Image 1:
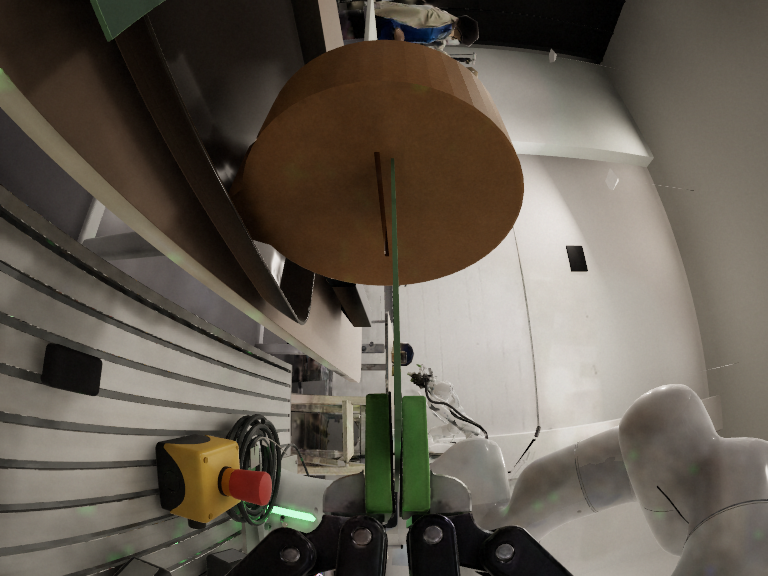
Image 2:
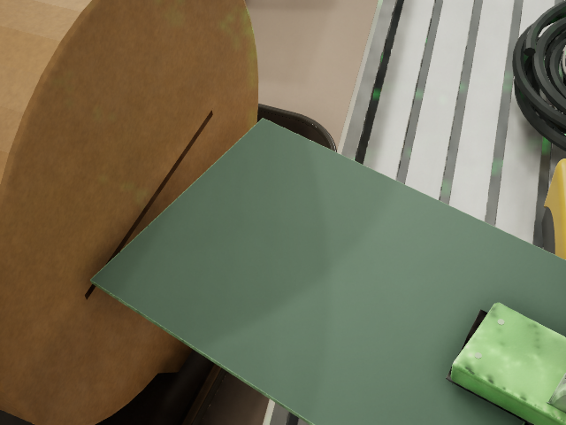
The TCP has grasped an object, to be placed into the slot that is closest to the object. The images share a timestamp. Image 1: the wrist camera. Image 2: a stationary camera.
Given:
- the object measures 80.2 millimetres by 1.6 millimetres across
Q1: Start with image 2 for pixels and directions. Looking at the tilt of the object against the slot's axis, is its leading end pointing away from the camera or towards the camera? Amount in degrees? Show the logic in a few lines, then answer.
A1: If it were straight, the object would be seen about 65° from end-on
It's seen about 57° from end-on
Its tail end leans 65 - 57 = 8° towards the camera, so its leading end points away from the camera
Answer: away, 8 degrees

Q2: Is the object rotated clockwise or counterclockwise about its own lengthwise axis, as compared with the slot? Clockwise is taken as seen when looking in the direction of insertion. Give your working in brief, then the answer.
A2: Across its leading end, its midline runs from (90, 281) to (262, 119)
Matched to the slot, that would run from (91, 284) to (262, 116)
So it's rolled about 2° clockwise
Answer: clockwise

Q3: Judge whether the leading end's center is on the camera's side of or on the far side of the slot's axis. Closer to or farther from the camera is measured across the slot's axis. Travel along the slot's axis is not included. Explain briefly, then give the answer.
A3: Image 2: leading end at (182, 194), slot at (154, 197)
Image 1: leading end at (393, 227), slot at (382, 212)
Let g be the gap along the axis, d the offset away from image 2's camera, and s the offset downward in image 2
s ≈ -3.6 mm
In image 2 it looks 8.1 mm out along the axis: 0.89 g + 0.45 d = 8.1
In image 1 it looks 5.8 mm across the axis (right is positive): -0.78 d - 0.63 s = 5.8
Solving: g = 11.4 mm, d = -4.5 mm
Answer: camera's side

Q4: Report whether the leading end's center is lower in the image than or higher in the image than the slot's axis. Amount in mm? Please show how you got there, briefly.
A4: Leading end at (182, 194), slot at (154, 197)
Gap along the axis ≈ 11.4 mm
Pushed straight in, it lands at (151, 184)
Its miss has a component of 11.5 px up in the image
Scale that way ≈ 3.18 px/mm
Offset = 11.5 / 3.18 = 3.6 mm
Answer: higher, 3.6 mm
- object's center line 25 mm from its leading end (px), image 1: (394, 259)
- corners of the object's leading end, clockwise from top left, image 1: (390, 158), (394, 158), (395, 282), (392, 282)
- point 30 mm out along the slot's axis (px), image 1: (381, 256)
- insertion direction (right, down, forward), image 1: [0.01, -0.85, 0.52]
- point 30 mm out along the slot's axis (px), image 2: (238, 224)
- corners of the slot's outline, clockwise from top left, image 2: (211, 109), (212, 114), (86, 300), (84, 295)
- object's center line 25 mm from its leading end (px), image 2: (245, 228)
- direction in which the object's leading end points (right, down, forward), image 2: [-0.79, -0.42, 0.44]
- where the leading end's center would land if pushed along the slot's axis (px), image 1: (393, 212)
